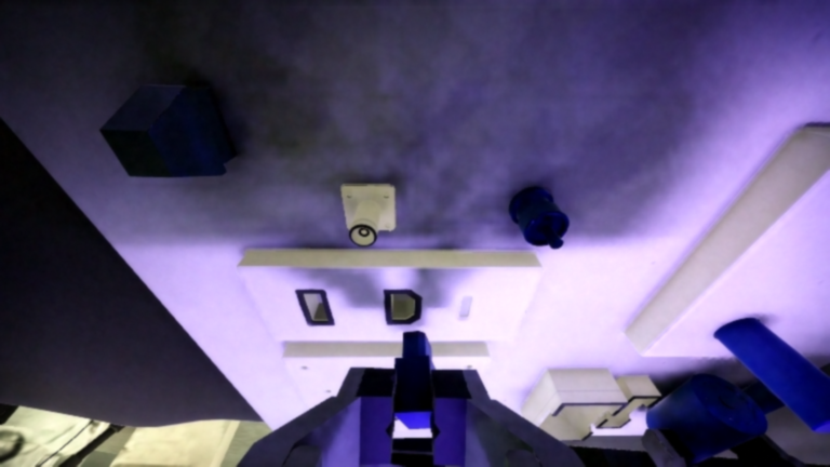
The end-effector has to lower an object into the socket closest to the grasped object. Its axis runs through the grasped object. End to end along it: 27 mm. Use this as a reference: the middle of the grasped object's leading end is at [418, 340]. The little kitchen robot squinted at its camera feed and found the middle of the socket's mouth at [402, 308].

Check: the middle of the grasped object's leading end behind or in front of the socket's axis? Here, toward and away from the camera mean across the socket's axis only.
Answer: behind
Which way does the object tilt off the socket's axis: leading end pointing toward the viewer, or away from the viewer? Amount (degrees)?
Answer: toward, 6°
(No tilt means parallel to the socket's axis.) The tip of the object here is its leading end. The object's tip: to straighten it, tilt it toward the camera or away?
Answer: Away, by 6°.
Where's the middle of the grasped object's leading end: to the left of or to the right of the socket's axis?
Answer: right
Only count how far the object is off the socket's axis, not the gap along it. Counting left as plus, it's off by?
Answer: -6.4 mm
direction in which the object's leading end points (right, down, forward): [0.01, -0.67, 0.74]
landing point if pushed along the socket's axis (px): [417, 314]
